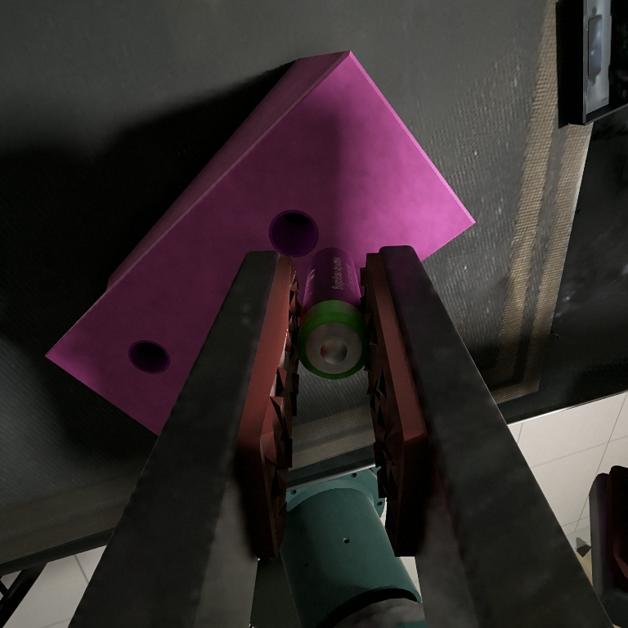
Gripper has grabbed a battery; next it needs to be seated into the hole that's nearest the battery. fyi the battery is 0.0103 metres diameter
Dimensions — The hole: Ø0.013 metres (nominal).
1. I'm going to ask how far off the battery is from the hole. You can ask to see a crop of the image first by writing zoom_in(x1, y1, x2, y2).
zoom_in(200, 160, 460, 420)
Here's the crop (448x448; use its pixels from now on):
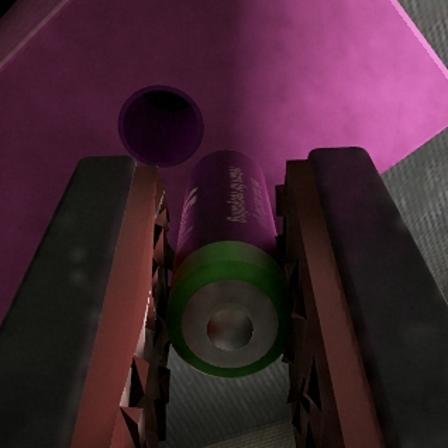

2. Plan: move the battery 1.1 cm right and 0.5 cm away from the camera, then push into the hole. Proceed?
No. That move goes the wrong way. Tilt the battery's rear end 10 degrees away from the camera, pivoting on its leading end. Move the battery 1.1 cm left and 0.5 cm away from the camera. Then slide it straight in.
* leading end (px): [226, 186]
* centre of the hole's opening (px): [160, 127]
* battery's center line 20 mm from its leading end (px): [227, 233]
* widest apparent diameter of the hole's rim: 76 px
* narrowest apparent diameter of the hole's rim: 71 px
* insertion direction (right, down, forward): [0.04, -0.51, 0.86]

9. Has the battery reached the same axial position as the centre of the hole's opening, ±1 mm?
no
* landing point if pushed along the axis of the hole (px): [227, 107]
